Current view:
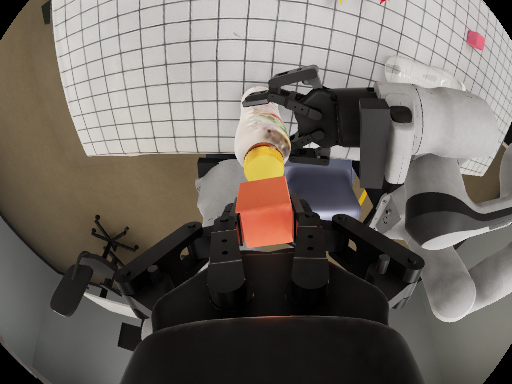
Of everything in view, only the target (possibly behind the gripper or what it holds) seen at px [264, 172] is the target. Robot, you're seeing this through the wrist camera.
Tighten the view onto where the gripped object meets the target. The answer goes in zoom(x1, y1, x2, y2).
zoom(180, 110, 350, 280)
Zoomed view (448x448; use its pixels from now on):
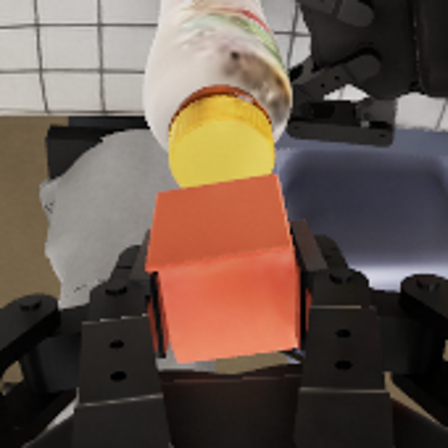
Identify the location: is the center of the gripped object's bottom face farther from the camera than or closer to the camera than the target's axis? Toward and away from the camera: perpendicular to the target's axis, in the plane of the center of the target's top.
Closer
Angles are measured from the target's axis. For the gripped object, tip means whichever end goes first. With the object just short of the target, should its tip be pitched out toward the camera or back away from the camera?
Out toward the camera
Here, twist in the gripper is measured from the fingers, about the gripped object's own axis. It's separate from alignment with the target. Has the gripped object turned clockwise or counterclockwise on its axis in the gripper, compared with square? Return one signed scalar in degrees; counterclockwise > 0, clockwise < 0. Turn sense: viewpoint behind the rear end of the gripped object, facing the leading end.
+7
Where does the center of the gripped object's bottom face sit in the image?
(226, 230)
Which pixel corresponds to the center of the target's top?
(222, 163)
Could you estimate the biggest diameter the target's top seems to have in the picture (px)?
105
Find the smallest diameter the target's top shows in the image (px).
83
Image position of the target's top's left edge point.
(169, 167)
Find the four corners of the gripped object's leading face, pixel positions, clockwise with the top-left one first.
(155, 190), (277, 170), (290, 266), (182, 282)
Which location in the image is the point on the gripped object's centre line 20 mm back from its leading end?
(228, 273)
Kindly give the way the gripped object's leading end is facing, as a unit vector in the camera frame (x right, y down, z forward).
[0.01, -0.56, 0.83]
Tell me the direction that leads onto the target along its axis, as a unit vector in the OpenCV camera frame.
[-0.01, -0.68, 0.73]
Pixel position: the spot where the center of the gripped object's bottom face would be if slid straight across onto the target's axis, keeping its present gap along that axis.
(227, 238)
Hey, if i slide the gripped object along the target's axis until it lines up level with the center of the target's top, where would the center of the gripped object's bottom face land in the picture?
(221, 156)
